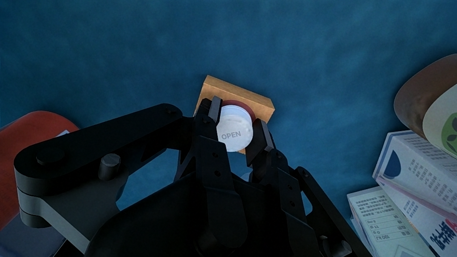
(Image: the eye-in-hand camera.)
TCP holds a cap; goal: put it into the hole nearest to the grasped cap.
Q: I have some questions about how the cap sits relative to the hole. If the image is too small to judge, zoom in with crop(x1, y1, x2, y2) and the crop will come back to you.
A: crop(180, 70, 280, 170)
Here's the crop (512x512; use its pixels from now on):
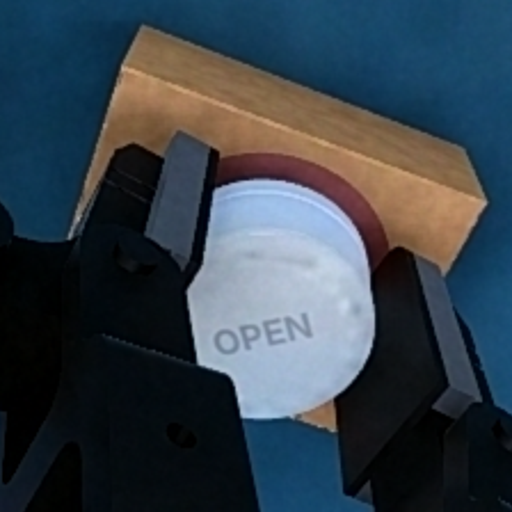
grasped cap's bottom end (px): (262, 275)
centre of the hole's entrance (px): (261, 273)
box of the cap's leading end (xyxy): [157, 178, 367, 361]
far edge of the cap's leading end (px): (259, 361)
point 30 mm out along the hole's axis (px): (256, 381)
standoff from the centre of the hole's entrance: 6 mm
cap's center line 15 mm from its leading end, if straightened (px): (260, 327)
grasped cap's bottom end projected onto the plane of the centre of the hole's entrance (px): (263, 257)

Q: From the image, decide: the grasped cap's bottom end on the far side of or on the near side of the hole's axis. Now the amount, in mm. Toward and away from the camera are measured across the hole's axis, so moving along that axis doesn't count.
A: near side, 3 mm
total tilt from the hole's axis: 1.0°
